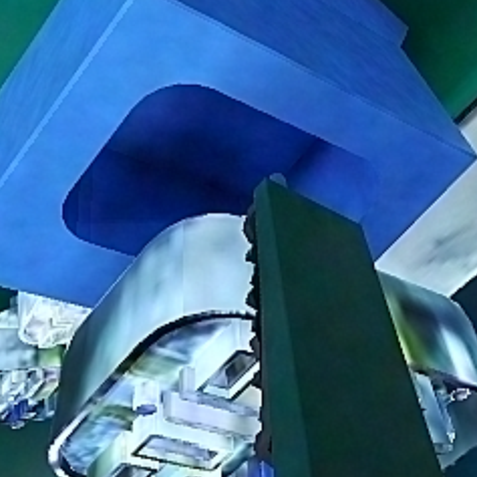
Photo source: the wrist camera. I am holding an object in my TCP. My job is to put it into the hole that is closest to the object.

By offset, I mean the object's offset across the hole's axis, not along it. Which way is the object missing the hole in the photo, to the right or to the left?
It's missing it to the right.
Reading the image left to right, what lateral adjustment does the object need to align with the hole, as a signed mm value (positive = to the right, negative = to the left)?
-6.6 mm
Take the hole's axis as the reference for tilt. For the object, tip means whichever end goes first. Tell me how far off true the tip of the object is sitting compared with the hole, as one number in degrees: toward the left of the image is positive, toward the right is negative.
-5°
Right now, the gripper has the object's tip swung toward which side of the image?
Right
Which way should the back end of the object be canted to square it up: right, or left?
It should be canted right.
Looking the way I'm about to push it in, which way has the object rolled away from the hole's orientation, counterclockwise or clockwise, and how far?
Counterclockwise, 2°.
